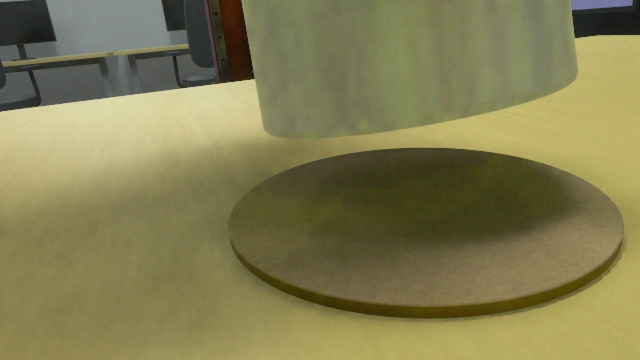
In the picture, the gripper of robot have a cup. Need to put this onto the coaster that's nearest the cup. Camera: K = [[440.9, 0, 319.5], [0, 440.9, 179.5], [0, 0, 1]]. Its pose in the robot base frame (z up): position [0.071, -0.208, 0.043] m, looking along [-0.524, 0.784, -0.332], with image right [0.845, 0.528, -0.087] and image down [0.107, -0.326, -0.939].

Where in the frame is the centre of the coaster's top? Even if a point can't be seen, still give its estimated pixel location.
[408, 196]
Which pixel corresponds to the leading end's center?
[408, 103]
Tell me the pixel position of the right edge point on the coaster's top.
[608, 194]
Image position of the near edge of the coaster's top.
[410, 306]
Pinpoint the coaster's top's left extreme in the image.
[238, 198]
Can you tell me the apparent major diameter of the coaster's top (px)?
392 px
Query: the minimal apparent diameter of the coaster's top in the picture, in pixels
157 px
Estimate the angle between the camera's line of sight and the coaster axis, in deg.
68°
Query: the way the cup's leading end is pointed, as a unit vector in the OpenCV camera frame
[0.19, 0.95, 0.25]
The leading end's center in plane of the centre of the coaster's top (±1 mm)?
no
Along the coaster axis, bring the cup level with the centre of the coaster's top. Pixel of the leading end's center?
[410, 178]
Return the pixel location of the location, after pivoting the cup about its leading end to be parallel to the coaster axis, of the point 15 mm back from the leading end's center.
[407, 50]
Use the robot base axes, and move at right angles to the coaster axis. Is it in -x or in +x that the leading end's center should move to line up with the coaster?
+x
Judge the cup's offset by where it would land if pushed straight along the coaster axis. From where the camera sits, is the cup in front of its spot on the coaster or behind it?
behind
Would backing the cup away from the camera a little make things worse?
Yes
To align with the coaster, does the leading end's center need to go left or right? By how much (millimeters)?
left, 0.7 mm
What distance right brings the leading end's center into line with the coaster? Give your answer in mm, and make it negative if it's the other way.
-0.7
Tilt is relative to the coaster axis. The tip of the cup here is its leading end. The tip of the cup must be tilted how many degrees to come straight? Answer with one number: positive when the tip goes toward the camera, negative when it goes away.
-3°
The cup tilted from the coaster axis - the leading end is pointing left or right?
right
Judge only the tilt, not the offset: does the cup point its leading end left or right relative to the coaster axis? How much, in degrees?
right, 7°
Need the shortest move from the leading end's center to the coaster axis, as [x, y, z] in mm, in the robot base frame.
[4.9, -14.3, 0.0]
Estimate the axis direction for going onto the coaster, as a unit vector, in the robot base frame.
[0.00, 0.00, -1.00]
